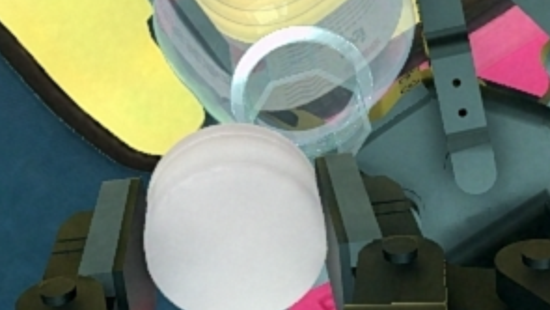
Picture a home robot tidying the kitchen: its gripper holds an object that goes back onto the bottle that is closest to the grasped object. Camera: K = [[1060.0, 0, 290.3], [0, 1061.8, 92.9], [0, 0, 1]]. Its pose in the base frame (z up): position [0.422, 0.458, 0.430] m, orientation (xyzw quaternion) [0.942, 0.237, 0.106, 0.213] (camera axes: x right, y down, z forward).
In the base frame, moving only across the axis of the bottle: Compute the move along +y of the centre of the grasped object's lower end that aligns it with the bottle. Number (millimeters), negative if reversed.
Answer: 8.7

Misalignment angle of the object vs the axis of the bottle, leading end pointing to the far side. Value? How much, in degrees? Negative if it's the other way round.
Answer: 4

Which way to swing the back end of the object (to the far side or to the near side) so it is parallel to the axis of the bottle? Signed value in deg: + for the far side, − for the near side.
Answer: 4

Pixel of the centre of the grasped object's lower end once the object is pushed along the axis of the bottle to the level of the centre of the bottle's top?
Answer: (227, 131)

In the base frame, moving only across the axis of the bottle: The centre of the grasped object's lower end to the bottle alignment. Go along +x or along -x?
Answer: +x

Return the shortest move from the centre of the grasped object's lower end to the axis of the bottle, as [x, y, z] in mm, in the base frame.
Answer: [14.7, 8.7, 0.0]

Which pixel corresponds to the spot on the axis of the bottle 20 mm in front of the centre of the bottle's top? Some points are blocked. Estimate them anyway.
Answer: (321, 176)

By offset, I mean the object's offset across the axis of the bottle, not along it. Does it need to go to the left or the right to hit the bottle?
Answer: right

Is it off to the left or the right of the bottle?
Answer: left

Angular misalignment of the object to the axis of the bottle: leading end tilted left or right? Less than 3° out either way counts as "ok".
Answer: ok

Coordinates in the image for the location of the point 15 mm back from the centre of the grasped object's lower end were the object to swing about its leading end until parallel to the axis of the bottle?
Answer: (238, 248)

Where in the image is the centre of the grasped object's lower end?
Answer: (234, 201)

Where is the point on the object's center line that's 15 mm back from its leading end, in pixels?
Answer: (236, 242)

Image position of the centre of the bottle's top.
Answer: (309, 126)

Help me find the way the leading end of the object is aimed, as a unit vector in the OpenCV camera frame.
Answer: [-0.07, -0.39, 0.92]

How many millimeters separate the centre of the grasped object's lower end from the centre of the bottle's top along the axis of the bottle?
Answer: 26.5 mm

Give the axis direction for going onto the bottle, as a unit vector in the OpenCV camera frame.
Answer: [-0.10, -0.45, 0.89]
